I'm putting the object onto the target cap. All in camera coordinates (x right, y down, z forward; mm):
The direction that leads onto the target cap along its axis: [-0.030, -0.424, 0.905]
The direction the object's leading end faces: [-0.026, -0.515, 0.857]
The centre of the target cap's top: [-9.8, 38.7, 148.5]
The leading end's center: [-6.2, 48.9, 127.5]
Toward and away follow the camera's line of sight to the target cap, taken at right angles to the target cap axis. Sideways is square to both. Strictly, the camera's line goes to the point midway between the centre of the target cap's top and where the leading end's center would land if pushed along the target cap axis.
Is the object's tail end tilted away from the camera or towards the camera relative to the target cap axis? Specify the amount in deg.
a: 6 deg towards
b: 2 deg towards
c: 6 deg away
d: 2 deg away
c

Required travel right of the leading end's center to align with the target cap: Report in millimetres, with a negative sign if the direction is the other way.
-2.9

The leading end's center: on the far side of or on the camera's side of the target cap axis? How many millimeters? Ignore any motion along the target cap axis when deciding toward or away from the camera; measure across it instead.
far side, 0.2 mm
